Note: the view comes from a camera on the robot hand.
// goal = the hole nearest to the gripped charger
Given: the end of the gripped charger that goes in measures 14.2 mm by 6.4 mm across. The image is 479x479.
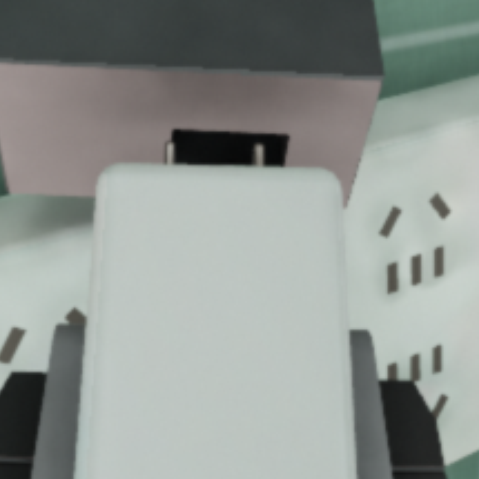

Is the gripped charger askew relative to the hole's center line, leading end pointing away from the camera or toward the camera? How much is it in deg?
15 degrees toward
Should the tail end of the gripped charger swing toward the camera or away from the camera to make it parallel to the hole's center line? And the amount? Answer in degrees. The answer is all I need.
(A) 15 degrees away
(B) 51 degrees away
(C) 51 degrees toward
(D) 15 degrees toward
D
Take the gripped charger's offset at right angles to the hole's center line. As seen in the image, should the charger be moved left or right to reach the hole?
Right
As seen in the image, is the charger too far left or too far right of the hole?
Too far left
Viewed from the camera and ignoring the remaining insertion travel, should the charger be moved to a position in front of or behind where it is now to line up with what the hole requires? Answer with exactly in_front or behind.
behind
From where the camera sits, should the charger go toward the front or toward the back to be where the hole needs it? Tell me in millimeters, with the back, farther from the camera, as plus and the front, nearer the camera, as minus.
+10 mm
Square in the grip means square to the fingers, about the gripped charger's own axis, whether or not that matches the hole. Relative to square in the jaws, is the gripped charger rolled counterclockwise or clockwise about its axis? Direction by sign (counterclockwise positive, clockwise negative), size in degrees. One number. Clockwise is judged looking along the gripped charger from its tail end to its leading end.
0
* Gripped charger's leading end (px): [214, 150]
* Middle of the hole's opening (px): [228, 152]
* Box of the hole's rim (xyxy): [170, 128, 290, 174]
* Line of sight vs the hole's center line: 52 degrees
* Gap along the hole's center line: 8 mm
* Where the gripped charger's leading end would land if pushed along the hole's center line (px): [215, 110]
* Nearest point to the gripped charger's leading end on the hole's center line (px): [228, 191]
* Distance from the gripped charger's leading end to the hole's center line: 11 mm
